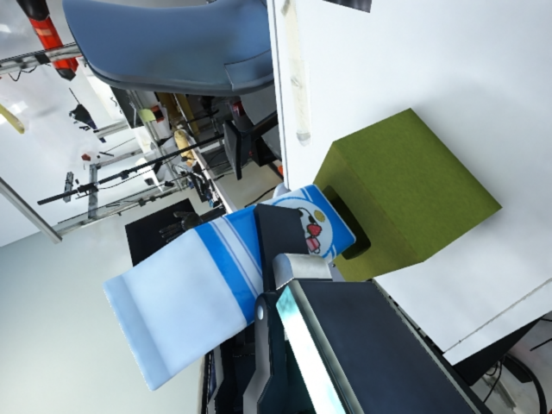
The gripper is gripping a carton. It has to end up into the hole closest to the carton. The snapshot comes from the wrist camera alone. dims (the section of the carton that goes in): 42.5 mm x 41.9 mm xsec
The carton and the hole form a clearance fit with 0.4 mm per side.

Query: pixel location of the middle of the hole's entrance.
(338, 224)
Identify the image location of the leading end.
(316, 226)
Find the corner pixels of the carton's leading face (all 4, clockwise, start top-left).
(315, 181), (359, 238), (318, 265), (283, 216)
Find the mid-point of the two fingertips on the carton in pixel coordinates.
(255, 230)
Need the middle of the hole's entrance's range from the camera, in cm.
16.1 cm
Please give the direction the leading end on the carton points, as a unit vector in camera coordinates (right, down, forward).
[0.69, -0.29, 0.66]
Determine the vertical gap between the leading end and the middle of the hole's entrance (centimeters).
1.3
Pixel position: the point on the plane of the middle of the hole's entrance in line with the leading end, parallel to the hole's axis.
(333, 216)
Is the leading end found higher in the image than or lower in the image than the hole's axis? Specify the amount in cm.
0.6 cm higher
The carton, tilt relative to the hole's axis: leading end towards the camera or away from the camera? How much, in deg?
25 deg away
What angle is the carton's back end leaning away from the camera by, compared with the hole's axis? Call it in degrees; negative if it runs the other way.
-25
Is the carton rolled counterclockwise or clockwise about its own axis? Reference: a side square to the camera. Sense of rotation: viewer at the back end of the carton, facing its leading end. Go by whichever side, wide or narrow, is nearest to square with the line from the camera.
counterclockwise
